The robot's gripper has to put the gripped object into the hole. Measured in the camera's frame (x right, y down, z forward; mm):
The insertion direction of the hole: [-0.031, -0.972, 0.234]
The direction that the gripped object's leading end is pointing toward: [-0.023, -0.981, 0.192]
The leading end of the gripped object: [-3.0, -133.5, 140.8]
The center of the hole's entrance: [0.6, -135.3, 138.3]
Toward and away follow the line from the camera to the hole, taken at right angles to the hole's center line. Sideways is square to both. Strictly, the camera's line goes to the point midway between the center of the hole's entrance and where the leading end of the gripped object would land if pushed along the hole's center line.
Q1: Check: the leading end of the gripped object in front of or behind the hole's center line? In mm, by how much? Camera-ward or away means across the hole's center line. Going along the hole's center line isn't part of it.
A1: 2.7 mm behind
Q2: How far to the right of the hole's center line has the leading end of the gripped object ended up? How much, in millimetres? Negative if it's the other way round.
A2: -3.8
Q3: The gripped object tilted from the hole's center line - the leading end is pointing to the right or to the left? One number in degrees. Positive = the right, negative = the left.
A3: 0
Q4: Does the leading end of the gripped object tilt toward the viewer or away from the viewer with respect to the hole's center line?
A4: toward
